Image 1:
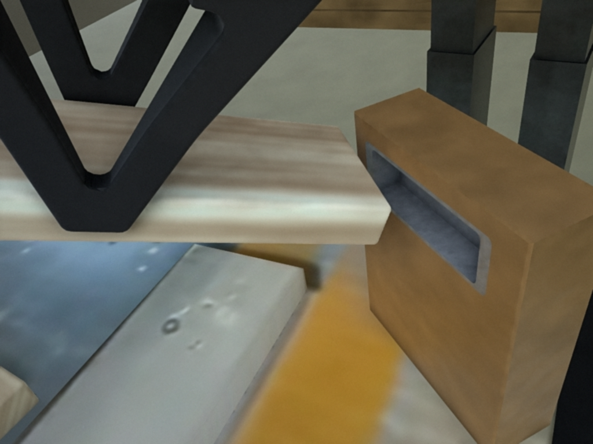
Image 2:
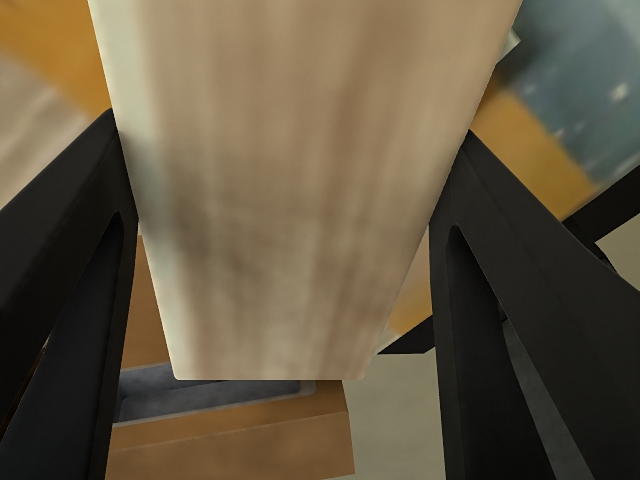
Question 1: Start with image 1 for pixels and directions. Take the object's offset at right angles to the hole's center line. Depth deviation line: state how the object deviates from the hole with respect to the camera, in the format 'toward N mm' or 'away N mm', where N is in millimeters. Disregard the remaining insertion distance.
away 12.2 mm
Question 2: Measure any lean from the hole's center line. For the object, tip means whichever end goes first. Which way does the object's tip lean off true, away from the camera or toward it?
Away
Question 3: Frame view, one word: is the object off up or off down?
up
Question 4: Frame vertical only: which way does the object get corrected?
Toward the bottom
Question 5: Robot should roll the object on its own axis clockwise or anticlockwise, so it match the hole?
anticlockwise
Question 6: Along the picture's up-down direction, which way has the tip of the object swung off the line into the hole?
Downward
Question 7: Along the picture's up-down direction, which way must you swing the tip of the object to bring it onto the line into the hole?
Upward
